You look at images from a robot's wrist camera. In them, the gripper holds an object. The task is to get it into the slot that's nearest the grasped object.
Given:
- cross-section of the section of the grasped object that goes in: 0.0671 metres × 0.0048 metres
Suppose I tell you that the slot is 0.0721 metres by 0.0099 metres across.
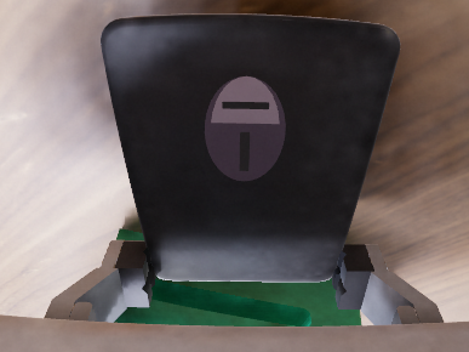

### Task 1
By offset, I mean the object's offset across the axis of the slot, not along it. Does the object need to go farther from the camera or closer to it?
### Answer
Farther from the camera, by 1.5 mm.
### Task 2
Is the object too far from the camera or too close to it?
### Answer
Too close to the camera, by 1.5 mm.
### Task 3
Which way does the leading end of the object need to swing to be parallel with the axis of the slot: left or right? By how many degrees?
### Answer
12.9° left
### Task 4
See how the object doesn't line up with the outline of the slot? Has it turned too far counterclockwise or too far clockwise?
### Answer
counterclockwise
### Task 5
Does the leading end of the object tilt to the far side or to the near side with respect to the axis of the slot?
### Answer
far side
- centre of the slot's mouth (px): (230, 304)
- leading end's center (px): (244, 278)
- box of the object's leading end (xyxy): [161, 273, 327, 283]
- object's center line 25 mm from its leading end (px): (245, 237)
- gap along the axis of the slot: 21.6 mm
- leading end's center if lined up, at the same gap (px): (244, 275)
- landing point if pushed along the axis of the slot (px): (230, 308)
